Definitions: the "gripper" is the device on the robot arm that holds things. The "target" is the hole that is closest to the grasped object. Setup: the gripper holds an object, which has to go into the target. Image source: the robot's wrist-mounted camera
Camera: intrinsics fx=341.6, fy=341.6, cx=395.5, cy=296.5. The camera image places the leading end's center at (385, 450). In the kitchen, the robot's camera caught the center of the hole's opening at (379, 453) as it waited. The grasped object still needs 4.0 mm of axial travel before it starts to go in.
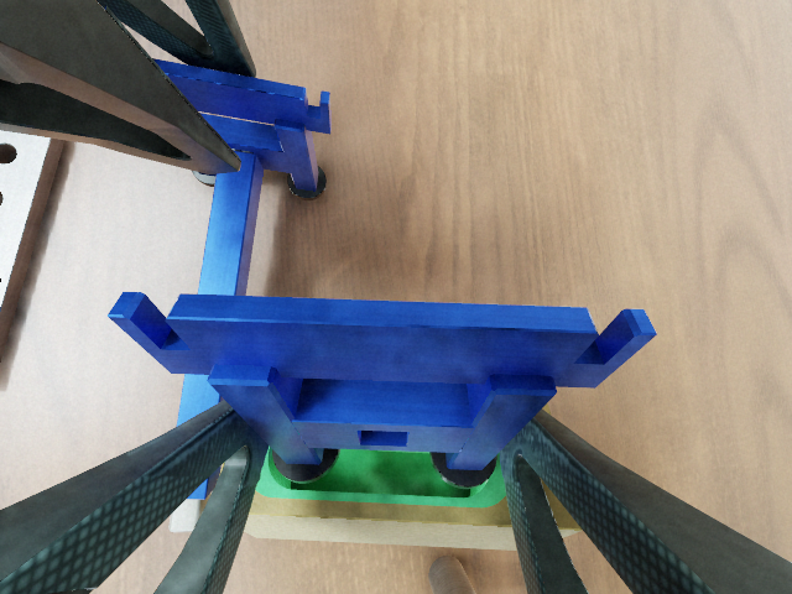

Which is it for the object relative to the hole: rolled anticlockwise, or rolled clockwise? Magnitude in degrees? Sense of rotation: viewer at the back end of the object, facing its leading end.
anticlockwise, 1 degree
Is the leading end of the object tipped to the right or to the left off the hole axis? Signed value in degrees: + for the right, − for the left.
0
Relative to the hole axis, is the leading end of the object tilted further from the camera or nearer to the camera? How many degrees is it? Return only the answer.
further, 3 degrees
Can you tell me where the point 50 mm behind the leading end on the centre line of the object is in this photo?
(384, 390)
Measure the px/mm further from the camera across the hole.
3.0
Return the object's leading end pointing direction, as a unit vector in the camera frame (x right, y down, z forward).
[-0.02, 0.62, 0.78]
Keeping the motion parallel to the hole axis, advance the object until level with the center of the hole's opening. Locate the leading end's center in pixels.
(385, 453)
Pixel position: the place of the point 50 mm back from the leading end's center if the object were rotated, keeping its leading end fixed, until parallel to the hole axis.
(385, 377)
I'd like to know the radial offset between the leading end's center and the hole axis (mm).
2 mm
